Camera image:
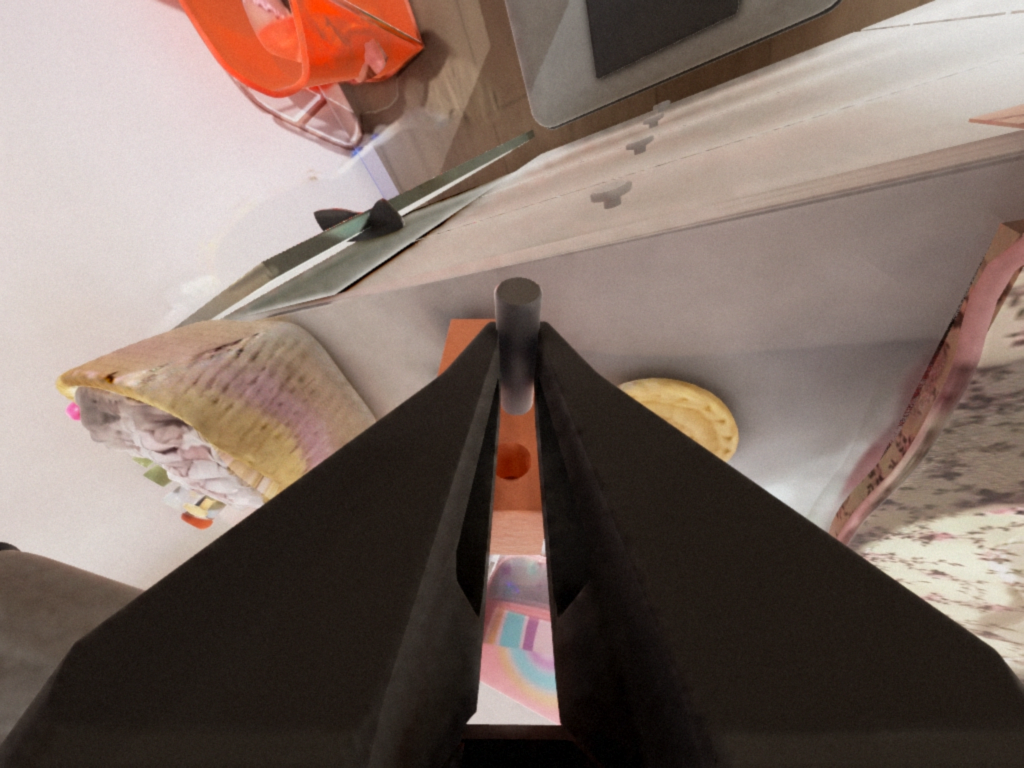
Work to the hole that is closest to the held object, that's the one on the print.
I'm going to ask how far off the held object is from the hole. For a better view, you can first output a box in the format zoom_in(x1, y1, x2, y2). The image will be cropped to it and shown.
zoom_in(440, 290, 680, 530)
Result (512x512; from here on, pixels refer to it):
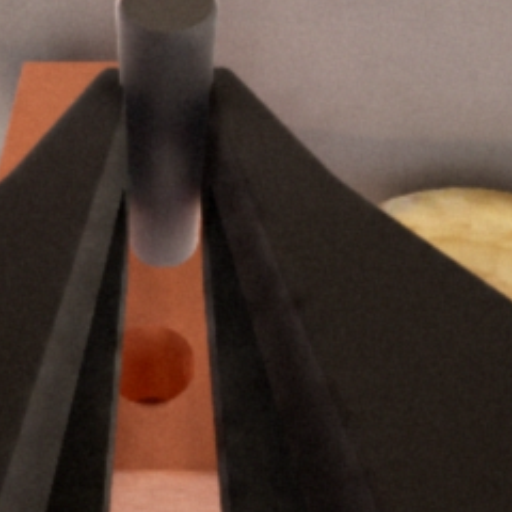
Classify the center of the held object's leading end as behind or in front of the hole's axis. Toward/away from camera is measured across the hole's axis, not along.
Behind
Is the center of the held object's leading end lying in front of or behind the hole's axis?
Behind
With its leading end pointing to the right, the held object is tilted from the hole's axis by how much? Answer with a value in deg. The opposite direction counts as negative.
0
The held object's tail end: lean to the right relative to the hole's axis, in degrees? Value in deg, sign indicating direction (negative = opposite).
0
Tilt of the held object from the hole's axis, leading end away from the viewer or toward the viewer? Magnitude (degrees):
8 degrees away
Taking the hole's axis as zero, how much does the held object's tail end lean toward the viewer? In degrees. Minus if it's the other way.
8
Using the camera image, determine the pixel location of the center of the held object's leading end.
(163, 243)
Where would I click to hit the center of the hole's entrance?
(150, 362)
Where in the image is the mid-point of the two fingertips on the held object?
(166, 107)
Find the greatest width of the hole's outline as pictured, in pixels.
91
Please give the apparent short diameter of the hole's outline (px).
80
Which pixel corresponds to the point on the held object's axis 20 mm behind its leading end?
(164, 159)
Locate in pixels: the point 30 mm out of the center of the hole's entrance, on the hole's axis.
(148, 249)
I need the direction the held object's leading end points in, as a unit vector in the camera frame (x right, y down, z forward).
[0.00, 0.58, 0.81]
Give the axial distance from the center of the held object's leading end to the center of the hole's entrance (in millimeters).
23.9
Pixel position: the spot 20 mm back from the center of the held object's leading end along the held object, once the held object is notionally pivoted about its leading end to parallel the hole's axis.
(163, 143)
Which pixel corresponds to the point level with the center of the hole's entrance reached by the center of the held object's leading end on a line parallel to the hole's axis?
(162, 331)
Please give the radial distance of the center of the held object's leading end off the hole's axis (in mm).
6.7
